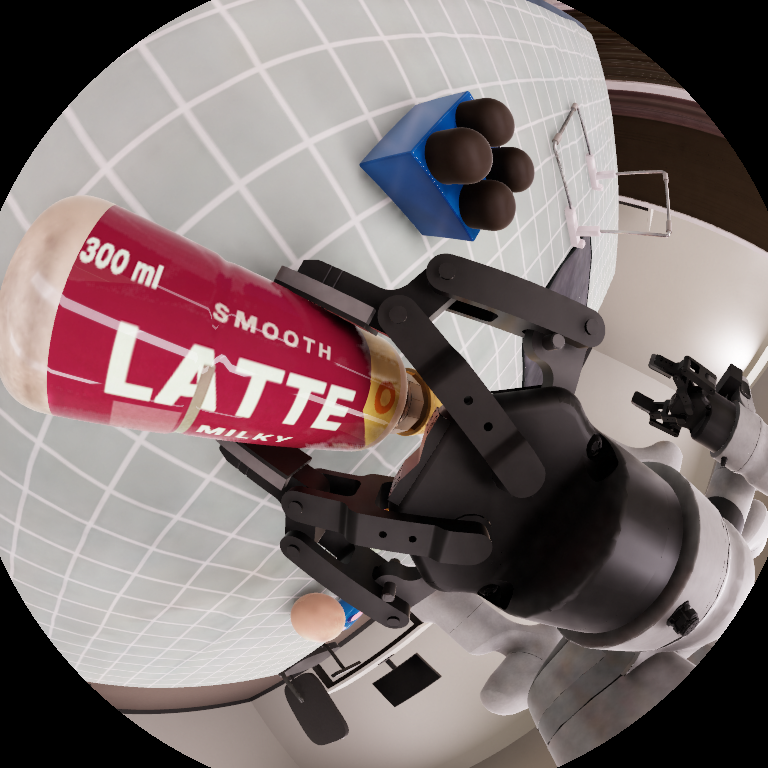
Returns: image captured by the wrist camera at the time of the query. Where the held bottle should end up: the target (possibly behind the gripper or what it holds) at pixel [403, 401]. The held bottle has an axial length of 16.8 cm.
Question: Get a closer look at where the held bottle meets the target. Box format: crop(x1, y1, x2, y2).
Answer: crop(160, 220, 490, 550)
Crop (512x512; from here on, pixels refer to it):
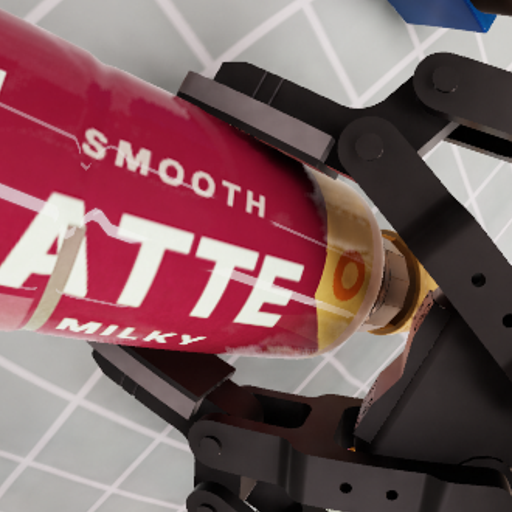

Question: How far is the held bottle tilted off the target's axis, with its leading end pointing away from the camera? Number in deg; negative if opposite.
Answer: +10.6

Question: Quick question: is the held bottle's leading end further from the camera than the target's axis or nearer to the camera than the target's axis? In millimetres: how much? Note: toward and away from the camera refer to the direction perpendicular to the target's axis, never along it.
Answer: Nearer, 3.1 mm

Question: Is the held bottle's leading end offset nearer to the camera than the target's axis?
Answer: Yes

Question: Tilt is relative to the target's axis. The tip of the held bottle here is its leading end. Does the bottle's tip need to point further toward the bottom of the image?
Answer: No

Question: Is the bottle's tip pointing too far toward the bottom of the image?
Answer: Yes

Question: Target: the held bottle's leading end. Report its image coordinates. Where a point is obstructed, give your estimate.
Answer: (366, 283)

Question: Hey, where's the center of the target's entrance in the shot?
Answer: (378, 282)

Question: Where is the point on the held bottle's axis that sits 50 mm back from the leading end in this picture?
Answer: (269, 256)

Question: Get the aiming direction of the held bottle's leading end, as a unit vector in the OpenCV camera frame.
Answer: [0.56, 0.20, 0.80]

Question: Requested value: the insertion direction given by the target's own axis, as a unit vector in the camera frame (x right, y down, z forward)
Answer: [0.71, 0.06, 0.70]

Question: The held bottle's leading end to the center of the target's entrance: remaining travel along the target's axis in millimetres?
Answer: 10.0 mm

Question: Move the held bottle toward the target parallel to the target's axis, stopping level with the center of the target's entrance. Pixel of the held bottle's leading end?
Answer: (384, 283)

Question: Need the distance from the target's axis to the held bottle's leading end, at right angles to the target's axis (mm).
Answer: 3.1 mm
